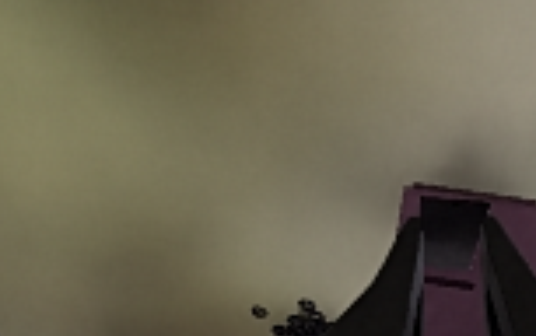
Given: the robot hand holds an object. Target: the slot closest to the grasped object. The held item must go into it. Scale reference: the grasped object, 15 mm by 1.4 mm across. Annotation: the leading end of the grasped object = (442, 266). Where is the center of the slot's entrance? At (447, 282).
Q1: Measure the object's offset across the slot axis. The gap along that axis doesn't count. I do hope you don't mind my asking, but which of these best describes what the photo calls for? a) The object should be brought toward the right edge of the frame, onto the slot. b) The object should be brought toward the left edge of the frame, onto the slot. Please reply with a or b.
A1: a

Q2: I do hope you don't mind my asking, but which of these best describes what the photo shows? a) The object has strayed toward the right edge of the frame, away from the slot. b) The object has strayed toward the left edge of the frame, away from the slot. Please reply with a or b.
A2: b
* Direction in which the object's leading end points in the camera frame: [0.05, 0.38, 0.92]
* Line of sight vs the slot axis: 11.6 degrees

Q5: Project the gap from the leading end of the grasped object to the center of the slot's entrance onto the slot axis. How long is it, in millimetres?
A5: Can't tell exactly when looking along the axis: probably 0 to 19 mm. A look from the side would help.

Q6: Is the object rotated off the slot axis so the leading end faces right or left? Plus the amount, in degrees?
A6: Left, 0.3 degrees
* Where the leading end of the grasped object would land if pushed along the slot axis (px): (441, 275)

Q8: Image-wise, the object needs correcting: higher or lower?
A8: Lower

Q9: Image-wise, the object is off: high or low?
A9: High
